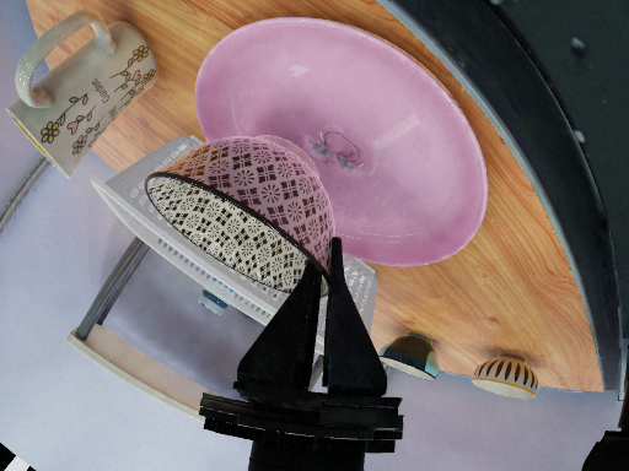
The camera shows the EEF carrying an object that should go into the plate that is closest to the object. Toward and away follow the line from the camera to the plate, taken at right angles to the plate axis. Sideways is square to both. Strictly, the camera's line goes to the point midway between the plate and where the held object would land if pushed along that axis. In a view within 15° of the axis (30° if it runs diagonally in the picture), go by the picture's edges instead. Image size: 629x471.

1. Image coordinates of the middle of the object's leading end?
(282, 165)
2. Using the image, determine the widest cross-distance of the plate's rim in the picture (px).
312 px
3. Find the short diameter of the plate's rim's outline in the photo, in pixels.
200 px
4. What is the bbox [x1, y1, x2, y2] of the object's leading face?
[247, 134, 320, 191]
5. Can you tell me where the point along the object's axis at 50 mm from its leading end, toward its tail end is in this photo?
(241, 229)
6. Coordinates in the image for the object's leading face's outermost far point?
(272, 182)
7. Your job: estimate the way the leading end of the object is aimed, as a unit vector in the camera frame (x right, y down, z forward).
[0.41, -0.82, 0.40]
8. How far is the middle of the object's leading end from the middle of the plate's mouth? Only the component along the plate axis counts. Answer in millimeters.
4 mm
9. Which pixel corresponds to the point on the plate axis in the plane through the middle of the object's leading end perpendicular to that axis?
(316, 181)
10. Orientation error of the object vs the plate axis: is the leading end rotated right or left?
Left
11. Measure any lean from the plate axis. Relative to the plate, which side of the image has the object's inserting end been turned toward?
Left
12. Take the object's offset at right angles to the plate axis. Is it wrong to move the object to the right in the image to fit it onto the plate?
No
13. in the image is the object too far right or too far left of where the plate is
too far left
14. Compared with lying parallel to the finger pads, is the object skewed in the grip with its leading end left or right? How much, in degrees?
Right, 19 degrees
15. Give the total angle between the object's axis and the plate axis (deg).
4 degrees
